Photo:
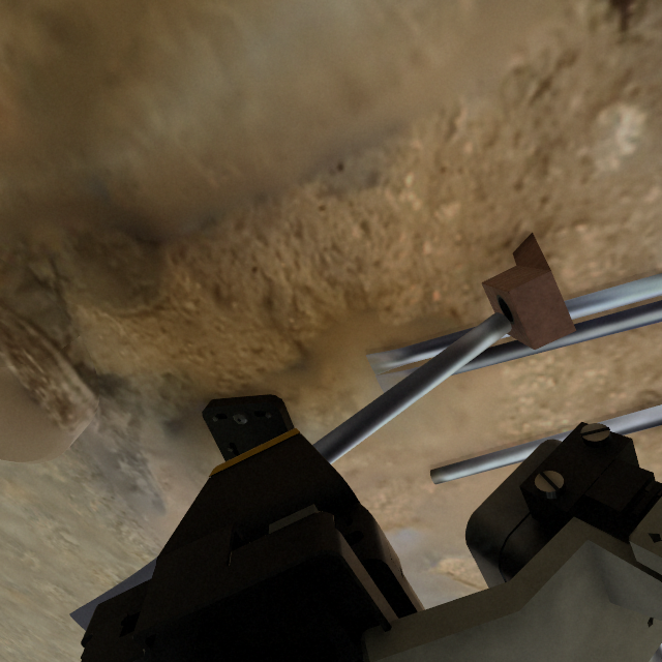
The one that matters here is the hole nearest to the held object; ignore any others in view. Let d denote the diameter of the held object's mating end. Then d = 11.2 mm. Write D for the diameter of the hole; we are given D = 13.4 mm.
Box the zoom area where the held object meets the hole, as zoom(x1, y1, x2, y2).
zoom(420, 260, 550, 390)
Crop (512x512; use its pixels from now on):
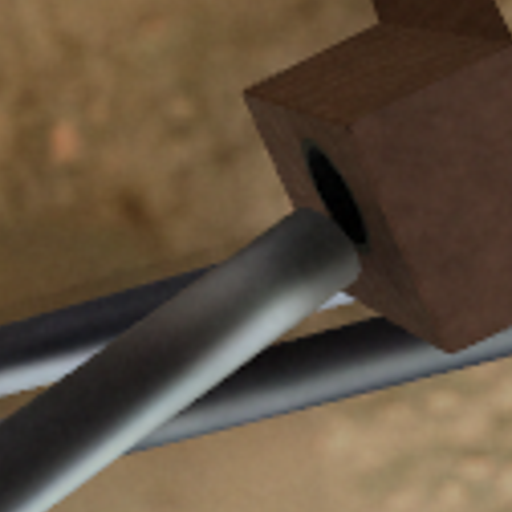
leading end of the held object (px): (323, 246)
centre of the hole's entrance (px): (335, 196)
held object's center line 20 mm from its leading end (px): (202, 334)
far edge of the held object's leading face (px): (302, 258)
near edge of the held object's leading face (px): (345, 233)
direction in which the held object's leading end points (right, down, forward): [0.81, -0.54, 0.22]
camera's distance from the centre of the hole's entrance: 22.8 cm
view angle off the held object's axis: 59 degrees
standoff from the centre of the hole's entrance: 4.2 mm
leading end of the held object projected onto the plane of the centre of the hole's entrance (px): (355, 230)
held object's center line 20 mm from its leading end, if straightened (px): (172, 317)
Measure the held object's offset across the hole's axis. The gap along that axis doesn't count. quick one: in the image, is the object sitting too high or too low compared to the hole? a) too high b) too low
b
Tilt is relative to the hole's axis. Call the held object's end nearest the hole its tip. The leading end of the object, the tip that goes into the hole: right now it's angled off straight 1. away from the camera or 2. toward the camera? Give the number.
1
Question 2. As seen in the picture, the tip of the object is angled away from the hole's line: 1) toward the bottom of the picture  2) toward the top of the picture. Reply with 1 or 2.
2
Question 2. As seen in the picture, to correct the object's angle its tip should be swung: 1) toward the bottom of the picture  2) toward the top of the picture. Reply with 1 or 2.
1
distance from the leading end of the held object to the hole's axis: 4.8 mm
